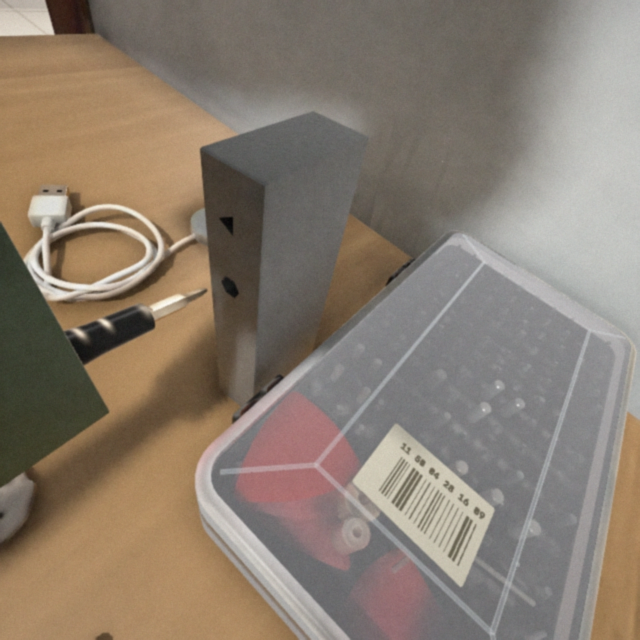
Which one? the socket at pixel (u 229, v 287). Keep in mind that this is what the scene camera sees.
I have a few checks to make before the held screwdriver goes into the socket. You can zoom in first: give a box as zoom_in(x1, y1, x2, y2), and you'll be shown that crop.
zoom_in(100, 250, 250, 400)
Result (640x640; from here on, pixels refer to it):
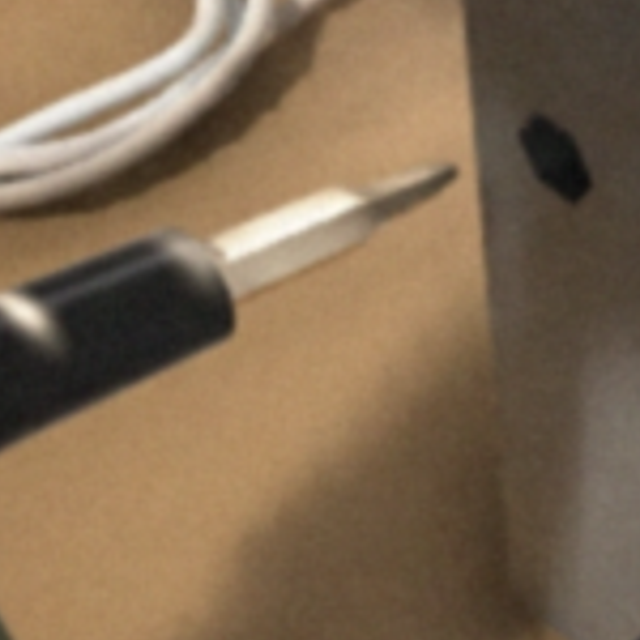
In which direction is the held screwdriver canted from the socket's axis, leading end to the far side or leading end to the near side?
far side
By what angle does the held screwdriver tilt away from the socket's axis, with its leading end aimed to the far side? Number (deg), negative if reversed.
9
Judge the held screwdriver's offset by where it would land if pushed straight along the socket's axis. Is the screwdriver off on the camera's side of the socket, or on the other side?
the other side
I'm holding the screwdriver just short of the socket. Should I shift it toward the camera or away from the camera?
I should shift it toward the camera.
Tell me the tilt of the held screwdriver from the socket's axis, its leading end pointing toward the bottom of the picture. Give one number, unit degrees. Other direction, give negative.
7
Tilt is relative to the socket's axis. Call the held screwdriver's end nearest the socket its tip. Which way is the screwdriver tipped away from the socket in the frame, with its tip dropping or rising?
dropping
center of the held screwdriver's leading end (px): (454, 170)
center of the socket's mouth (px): (554, 158)
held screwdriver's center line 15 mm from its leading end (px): (249, 260)
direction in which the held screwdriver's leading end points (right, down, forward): [0.54, -0.41, 0.73]
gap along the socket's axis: 2.6 mm
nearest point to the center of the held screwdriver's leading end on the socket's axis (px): (522, 179)
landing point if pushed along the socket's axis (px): (485, 150)
